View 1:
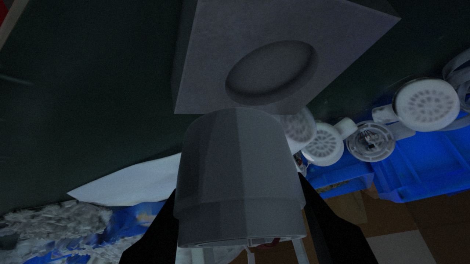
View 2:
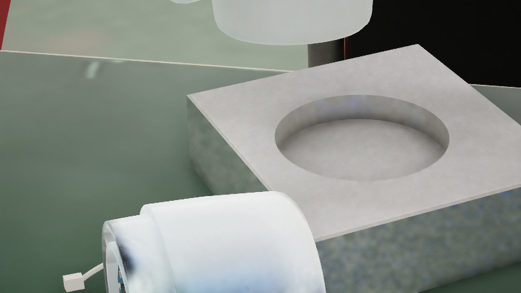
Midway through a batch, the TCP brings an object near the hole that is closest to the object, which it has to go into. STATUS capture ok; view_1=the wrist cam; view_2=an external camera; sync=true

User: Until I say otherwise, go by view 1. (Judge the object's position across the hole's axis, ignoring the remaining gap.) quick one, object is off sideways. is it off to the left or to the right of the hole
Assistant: to the left
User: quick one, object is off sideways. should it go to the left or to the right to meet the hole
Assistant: to the right
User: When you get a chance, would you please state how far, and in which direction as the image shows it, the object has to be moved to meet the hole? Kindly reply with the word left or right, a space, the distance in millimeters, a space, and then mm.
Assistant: right 31 mm
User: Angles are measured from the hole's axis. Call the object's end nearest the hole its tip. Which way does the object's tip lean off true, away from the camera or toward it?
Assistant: Away
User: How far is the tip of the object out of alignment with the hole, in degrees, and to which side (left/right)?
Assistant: 6 degrees, right
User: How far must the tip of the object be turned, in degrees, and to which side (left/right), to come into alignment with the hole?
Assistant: 6 degrees, left
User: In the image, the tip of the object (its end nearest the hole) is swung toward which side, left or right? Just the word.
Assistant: right
